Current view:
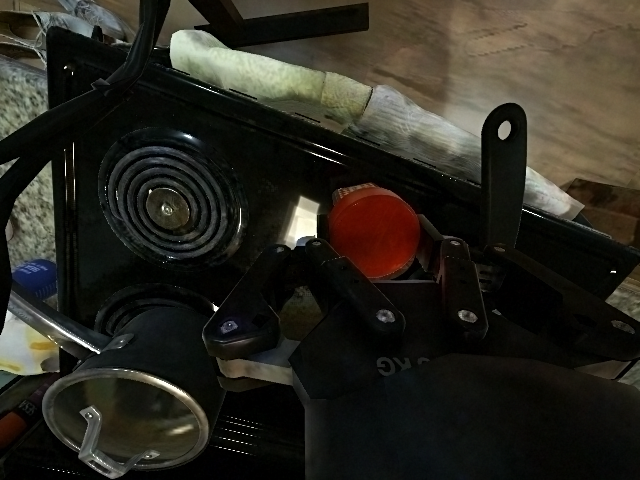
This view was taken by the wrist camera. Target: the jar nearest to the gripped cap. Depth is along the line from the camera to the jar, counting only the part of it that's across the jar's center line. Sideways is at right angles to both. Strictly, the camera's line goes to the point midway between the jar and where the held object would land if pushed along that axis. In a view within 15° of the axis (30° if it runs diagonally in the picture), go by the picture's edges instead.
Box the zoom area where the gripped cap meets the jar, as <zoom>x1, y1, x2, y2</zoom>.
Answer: <zoom>260, 120, 460, 320</zoom>
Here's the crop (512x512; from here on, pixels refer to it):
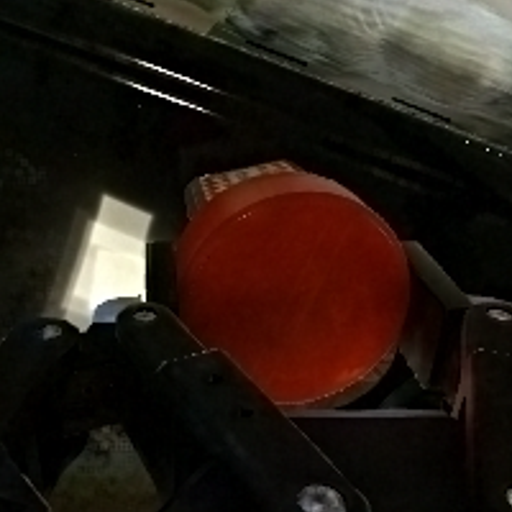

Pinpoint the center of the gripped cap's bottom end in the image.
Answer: (276, 275)

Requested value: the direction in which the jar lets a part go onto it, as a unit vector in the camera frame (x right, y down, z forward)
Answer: [0.01, -0.36, 0.93]

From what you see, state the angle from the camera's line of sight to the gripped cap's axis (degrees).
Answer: 25 degrees

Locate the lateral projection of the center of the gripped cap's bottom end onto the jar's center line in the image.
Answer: (320, 349)

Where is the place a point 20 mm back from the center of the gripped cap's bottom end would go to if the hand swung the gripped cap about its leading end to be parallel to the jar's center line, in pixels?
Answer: (291, 301)

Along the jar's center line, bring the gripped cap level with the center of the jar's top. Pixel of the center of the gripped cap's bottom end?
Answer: (271, 266)

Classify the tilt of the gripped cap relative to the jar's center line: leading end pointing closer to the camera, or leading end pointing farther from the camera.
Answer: Closer

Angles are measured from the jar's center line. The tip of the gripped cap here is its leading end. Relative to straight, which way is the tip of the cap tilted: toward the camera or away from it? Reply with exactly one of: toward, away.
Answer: toward

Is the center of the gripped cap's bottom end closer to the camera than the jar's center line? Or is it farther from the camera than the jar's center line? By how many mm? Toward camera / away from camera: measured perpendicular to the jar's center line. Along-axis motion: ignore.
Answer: Closer, 25.8 mm

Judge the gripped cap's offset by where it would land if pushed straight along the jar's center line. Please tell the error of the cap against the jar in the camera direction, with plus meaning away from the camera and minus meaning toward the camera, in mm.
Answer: -25.8 mm

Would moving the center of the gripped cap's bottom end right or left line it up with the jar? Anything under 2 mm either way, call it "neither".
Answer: neither

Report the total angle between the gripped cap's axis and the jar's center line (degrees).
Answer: 5 degrees
